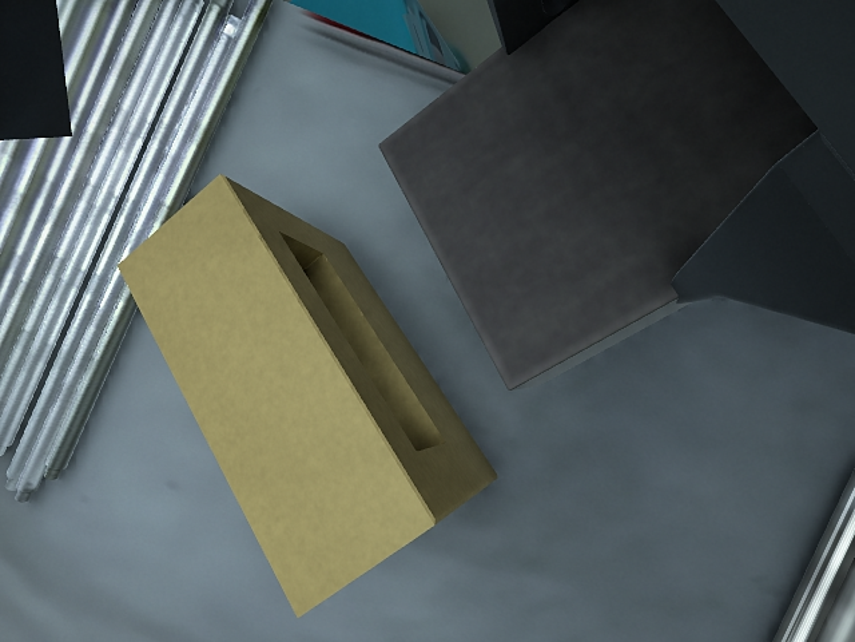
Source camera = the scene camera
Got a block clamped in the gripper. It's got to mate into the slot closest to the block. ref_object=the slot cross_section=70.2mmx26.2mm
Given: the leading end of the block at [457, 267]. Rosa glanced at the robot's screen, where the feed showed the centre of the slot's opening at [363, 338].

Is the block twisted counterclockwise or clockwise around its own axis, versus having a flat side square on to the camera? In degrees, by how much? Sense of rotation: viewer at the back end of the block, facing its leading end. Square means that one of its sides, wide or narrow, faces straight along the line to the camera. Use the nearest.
clockwise, 19.3 deg
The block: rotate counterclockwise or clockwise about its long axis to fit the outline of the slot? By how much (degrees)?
counterclockwise, 1.4 deg
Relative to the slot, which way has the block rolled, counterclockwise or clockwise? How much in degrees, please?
clockwise, 1.4 deg
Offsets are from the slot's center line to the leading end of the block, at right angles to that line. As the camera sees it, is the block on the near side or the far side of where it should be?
the near side
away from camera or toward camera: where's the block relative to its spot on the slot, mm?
toward camera, 8.9 mm
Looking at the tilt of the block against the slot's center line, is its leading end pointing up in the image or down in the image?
up
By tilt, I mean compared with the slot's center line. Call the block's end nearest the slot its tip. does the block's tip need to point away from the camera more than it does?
no
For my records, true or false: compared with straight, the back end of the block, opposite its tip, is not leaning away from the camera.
True
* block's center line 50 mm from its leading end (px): [639, 147]
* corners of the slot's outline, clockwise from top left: [278, 231], [323, 253], [446, 442], [416, 451]
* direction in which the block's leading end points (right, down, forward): [-0.80, 0.51, 0.33]
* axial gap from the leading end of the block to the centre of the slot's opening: 33.3 mm
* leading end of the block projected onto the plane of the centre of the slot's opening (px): [356, 345]
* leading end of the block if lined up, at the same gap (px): [458, 265]
